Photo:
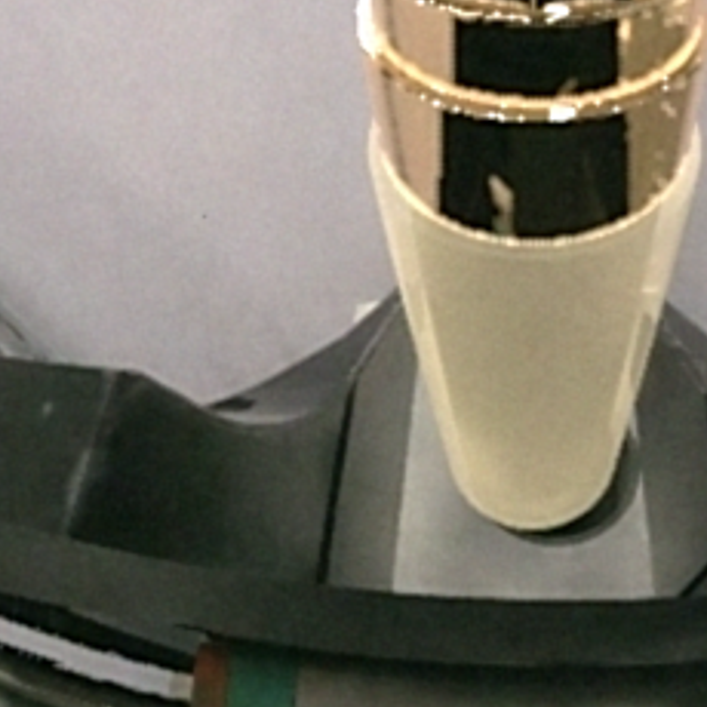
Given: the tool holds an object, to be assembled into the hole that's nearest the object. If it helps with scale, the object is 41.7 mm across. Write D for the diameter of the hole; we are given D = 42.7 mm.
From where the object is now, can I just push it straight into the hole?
No. Shift the object 6 mm right and 3 mm to the far side. Then slide it straight in.

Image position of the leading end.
[532, 451]

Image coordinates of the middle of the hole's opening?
[555, 463]

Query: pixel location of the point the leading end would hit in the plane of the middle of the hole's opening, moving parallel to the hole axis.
[532, 474]
